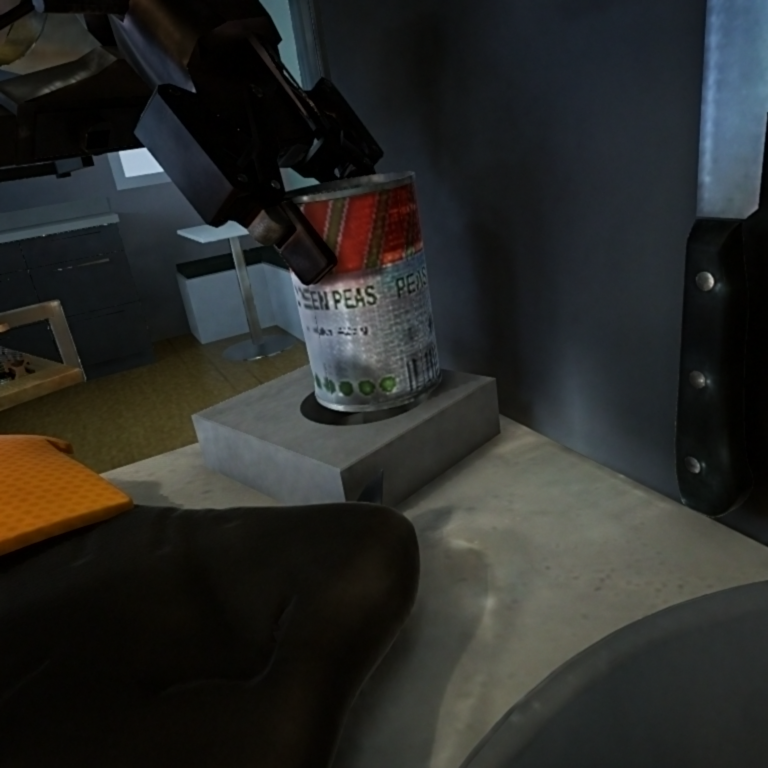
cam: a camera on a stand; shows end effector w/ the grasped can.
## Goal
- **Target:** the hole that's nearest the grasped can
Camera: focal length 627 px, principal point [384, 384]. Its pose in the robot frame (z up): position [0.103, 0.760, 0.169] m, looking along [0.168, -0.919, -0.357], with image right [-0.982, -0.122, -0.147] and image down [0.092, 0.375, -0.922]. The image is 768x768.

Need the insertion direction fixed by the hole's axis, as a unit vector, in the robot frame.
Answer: [0.00, 0.00, -1.00]
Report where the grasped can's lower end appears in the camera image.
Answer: [378, 383]
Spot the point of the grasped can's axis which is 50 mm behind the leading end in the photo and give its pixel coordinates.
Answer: [364, 301]
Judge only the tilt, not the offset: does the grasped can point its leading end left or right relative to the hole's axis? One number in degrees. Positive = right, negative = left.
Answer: +0.6
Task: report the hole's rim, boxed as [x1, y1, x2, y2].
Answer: [300, 372, 430, 425]
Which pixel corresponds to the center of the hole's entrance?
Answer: [365, 396]
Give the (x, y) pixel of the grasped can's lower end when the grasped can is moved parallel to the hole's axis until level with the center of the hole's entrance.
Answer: [379, 388]
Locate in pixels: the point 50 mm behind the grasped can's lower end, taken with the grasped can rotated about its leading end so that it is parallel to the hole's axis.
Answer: [365, 301]
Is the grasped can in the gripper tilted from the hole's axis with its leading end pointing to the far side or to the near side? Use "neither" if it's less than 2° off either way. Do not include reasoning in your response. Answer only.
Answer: neither
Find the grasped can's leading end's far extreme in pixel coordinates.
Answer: [374, 362]
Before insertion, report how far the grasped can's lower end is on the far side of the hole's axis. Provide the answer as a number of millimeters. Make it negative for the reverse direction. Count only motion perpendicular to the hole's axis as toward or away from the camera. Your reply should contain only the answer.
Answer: +9
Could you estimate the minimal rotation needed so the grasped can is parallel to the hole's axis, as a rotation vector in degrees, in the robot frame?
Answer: [1, 0, 0]
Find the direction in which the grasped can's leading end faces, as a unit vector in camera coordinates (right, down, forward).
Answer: [0.16, 0.91, 0.38]
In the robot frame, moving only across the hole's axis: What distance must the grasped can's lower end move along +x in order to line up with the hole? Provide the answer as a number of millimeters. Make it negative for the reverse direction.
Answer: +7
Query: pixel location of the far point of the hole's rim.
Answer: [362, 374]
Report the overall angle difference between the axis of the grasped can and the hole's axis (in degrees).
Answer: 1.3°
